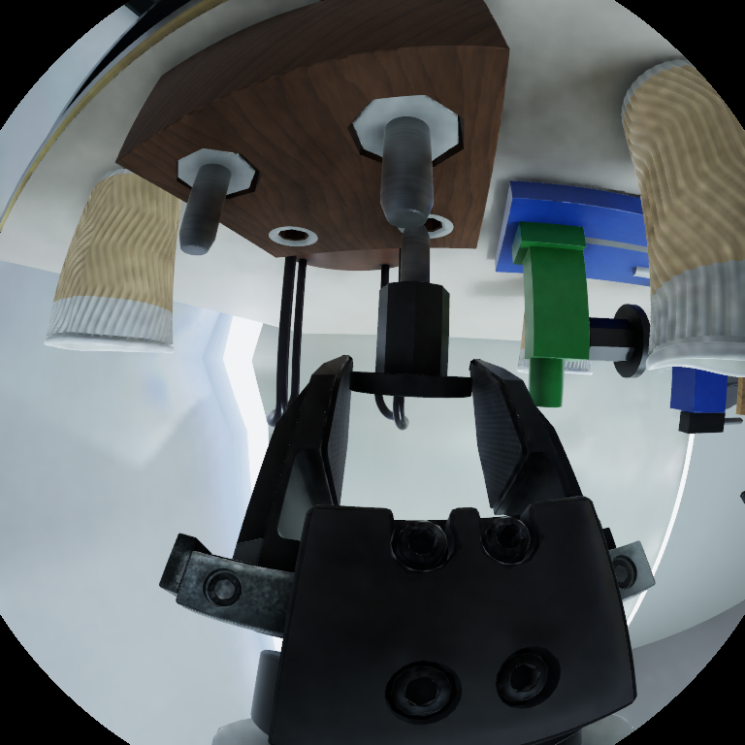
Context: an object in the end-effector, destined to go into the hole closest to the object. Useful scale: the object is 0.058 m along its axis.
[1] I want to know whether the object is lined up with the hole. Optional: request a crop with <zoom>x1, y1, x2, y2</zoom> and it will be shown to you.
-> <zoom>360, 200, 480, 320</zoom>
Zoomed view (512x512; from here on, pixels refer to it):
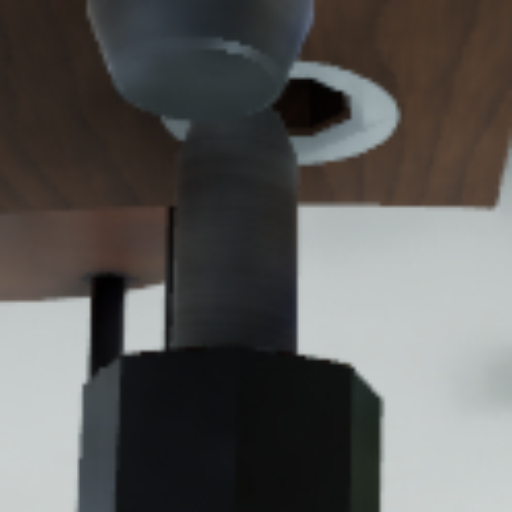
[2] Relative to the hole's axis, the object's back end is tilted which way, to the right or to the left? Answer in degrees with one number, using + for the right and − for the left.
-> 0
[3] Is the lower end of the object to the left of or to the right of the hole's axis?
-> Left
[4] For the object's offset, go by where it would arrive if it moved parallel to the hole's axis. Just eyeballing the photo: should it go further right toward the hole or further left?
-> It should go further right.
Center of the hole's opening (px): (279, 116)
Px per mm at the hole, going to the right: 11.9
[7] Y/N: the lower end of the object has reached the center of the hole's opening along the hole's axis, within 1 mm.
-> Yes
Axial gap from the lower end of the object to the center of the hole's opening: 0 mm
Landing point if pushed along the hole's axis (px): (237, 112)
